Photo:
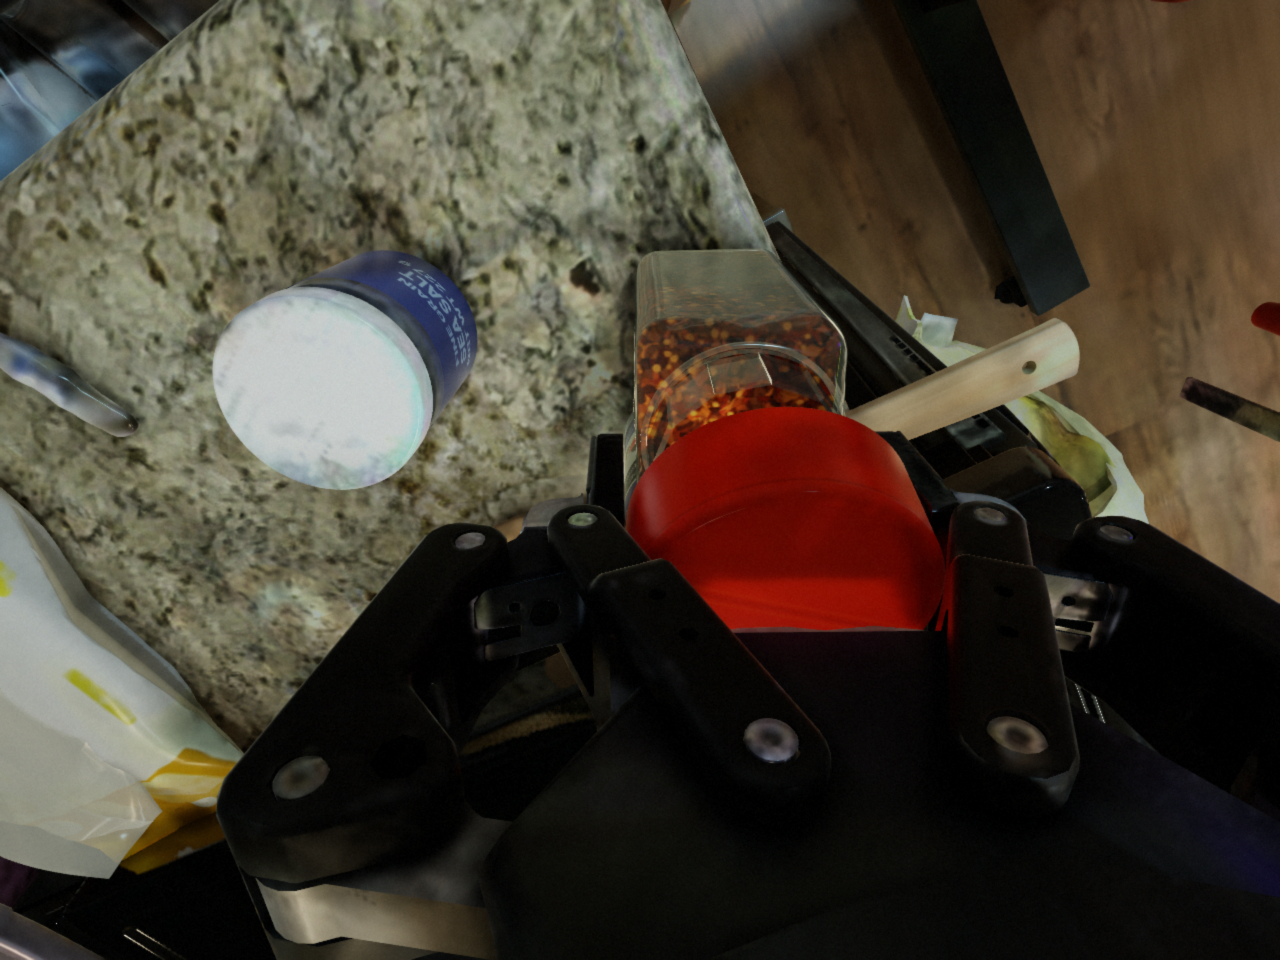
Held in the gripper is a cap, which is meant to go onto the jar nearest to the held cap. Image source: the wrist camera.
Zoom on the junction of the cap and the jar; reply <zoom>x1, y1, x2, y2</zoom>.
<zoom>470, 200, 1010, 740</zoom>
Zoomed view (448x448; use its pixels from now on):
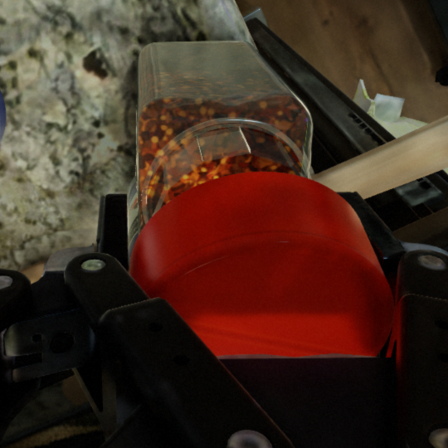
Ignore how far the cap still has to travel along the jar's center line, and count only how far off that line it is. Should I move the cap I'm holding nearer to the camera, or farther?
I should move it farther.
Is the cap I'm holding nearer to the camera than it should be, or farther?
It's nearer than it should be.
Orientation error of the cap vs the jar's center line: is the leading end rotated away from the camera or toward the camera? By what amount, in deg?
toward, 11°
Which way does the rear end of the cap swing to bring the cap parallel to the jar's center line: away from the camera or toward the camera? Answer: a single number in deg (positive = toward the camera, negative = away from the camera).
+11
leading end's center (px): [245, 267]
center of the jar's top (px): [235, 231]
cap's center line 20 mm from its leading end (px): [259, 332]
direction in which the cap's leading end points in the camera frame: [-0.01, -0.65, 0.76]
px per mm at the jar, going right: 3.5
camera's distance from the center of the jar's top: 17.0 cm
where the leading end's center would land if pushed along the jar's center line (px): [230, 215]
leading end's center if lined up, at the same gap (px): [252, 285]
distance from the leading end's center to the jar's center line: 6 mm
